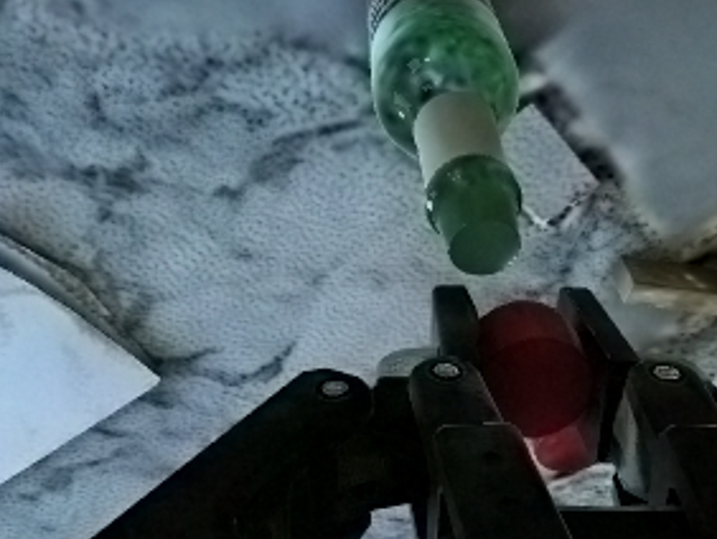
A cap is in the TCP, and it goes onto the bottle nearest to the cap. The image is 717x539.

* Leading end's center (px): [520, 348]
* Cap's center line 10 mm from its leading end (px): [528, 376]
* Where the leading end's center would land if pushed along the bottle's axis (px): [494, 247]
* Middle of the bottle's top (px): [484, 248]
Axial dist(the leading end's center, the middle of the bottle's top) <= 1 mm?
No
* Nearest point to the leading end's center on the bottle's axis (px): [508, 350]
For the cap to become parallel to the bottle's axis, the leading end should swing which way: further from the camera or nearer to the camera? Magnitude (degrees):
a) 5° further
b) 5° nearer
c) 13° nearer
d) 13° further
c
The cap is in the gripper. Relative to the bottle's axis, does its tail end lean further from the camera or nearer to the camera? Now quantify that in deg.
13° nearer
